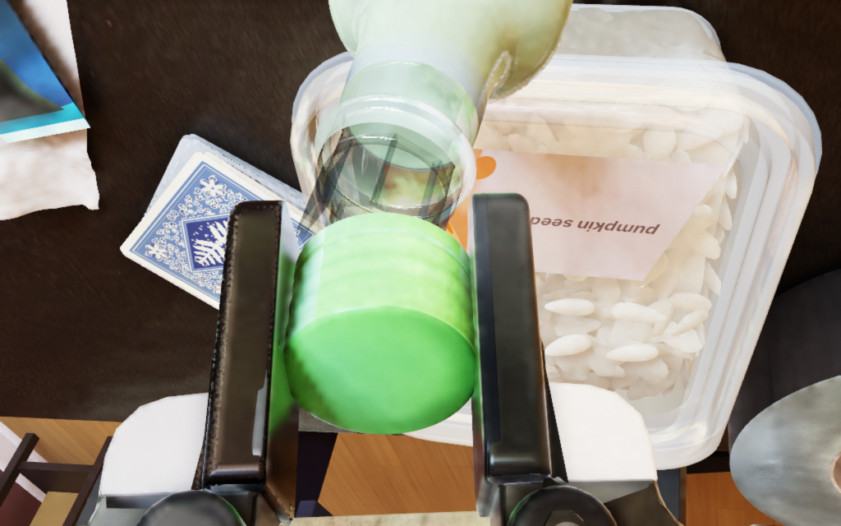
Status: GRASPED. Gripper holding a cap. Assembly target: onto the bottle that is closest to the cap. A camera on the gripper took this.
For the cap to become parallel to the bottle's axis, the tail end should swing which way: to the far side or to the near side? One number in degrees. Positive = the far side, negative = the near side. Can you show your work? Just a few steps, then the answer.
Leading end at (384, 281)
10 mm back along its center line: (382, 332)
If it were straight, that would be at (368, 337)
The difference has a component of 6.9 px to the near side
At about 4.18 px/mm, that's 6.9 / 4.18 = 1.7 mm
Its tail end leans asin(1.7 / 10) = 10° that way, so its leading end points to the far side
Final answer: 10
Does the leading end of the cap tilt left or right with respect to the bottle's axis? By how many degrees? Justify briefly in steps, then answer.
Leading end at (384, 281)
10 mm back along its center line: (382, 332)
If it were straight, that would be at (368, 337)
The difference has a component of 11.9 px right
At about 7.44 px/mm, that's 11.9 / 7.44 = 1.6 mm
Its tail end leans asin(1.6 / 10) = 9° that way, so its leading end points left
Final answer: left, 9°
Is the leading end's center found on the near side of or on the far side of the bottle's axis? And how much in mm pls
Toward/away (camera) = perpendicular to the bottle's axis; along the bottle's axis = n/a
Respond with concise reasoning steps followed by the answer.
Leading end at (384, 281), bottle at (367, 247)
Gap along the axis ≈ 2.9 mm
Pushed straight on, it lands at (389, 265)
Its miss has a component of 10.7 px to the far side
Scale that way ≈ 4.4 px/mm
Offset = 10.7 / 4.4 = 2.4 mm
Final answer: far side, 2.4 mm
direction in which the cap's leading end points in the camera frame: [0.00, -0.67, 0.74]
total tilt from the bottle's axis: 13°
